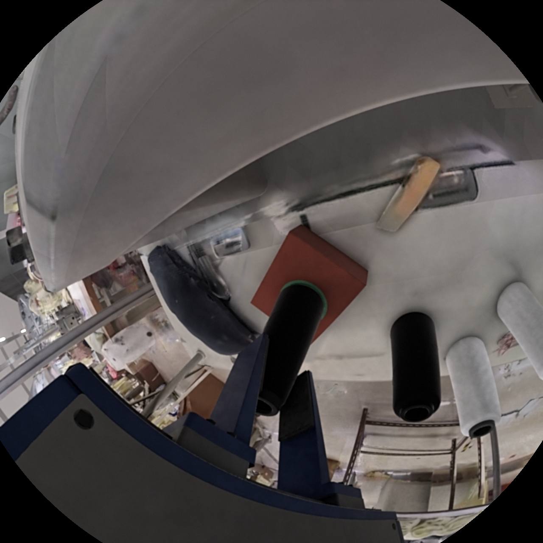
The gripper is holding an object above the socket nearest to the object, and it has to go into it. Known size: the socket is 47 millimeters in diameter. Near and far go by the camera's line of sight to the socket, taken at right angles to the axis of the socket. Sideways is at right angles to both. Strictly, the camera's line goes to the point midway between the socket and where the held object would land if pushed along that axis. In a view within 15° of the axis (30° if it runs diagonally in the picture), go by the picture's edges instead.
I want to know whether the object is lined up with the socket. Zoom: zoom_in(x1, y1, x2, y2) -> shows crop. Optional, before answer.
zoom_in(190, 230, 370, 410)
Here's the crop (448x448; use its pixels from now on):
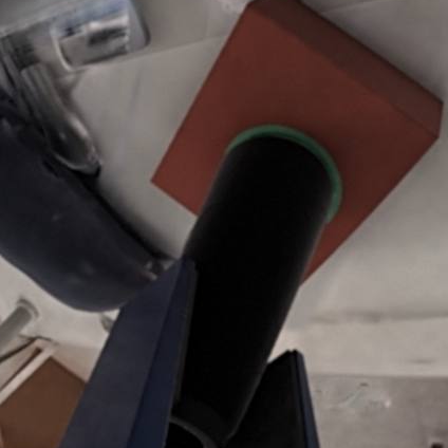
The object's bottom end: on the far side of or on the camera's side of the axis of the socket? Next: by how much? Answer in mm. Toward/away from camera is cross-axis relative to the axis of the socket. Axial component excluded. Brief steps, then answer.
Leading end at (277, 181), socket at (280, 183)
Gap along the axis ≈ 10.1 mm
Pushed straight in, it lands at (285, 169)
Its miss has a component of 15.3 px towards the camera
Scale that way ≈ 1.99 px/mm
Offset = 15.3 / 1.99 = 7.7 mm
So: Camera's side, 7.7 mm
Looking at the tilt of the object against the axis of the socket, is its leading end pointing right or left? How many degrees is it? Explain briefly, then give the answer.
Leading end at (277, 181)
50 mm back along its center line: (241, 268)
If it were straight, that would be at (225, 258)
The difference has a component of 18.6 px right
At about 3.12 px/mm, that's 18.6 / 3.12 = 6.0 mm
Its tail end leans asin(6.0 / 50) = 7° that way, so its leading end points left
So: Left, 7°
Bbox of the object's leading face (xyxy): [224, 133, 332, 225]
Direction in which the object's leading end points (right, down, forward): [0.34, -0.44, 0.83]
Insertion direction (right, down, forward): [0.44, -0.38, 0.81]
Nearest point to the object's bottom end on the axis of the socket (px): (271, 196)
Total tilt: 7°
